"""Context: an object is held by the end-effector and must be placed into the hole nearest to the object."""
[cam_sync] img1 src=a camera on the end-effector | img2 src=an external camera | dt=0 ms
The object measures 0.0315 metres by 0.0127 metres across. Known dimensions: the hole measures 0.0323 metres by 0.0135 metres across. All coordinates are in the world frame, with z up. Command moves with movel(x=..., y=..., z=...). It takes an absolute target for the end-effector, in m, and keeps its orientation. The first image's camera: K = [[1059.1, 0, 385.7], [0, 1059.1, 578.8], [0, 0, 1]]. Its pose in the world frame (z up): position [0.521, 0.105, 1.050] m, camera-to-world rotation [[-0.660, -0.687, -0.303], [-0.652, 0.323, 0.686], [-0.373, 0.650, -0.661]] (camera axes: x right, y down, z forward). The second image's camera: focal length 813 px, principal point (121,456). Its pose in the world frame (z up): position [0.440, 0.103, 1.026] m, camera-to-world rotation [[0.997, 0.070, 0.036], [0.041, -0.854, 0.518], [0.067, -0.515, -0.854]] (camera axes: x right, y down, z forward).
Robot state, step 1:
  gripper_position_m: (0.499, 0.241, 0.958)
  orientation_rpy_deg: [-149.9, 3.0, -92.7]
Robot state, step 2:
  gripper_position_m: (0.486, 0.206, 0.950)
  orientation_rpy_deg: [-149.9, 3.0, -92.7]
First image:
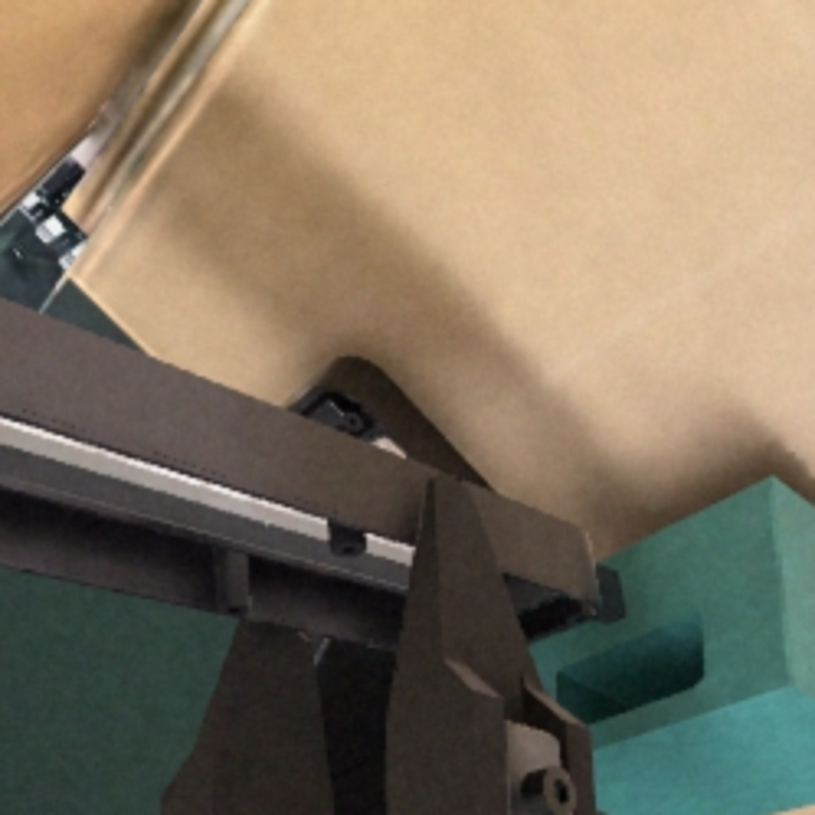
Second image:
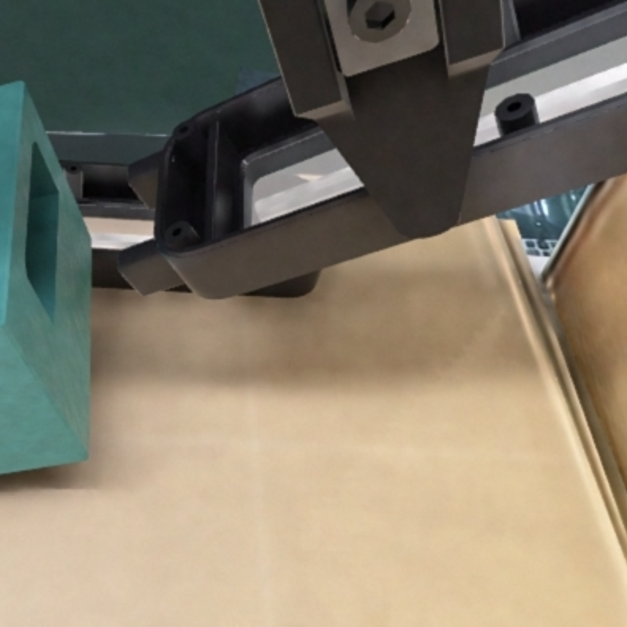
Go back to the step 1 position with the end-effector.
movel(x=0.499, y=0.241, z=0.958)
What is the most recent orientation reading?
[-149.9, 3.0, -92.7]
